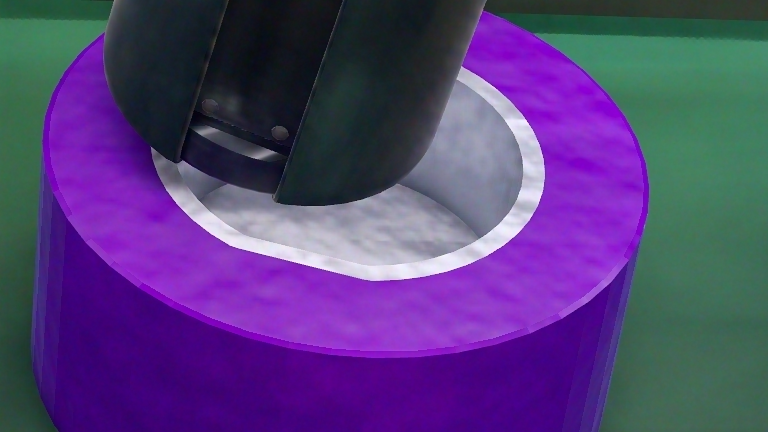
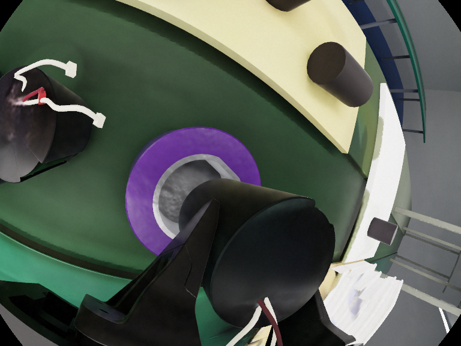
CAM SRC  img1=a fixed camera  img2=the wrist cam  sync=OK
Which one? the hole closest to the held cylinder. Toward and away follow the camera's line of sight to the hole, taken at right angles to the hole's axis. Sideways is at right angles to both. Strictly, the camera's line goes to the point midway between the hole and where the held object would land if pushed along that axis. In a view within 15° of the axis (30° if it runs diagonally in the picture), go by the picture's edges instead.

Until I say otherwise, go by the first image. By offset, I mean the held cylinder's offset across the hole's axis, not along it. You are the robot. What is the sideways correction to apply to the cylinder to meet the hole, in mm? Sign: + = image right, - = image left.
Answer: +19.6 mm

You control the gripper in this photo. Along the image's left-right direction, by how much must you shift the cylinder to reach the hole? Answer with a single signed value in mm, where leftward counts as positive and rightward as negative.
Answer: -19.6 mm

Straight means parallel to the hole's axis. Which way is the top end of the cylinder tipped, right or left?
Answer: It's tipped right.

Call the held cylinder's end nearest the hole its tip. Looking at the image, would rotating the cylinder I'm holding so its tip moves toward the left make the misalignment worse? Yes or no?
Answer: Yes

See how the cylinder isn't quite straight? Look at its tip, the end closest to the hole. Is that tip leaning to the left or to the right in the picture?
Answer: Left

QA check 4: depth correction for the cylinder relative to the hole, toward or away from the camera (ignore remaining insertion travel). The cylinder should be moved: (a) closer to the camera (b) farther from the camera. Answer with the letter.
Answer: a

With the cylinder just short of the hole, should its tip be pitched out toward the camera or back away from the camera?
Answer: Out toward the camera

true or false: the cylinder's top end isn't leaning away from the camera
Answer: true
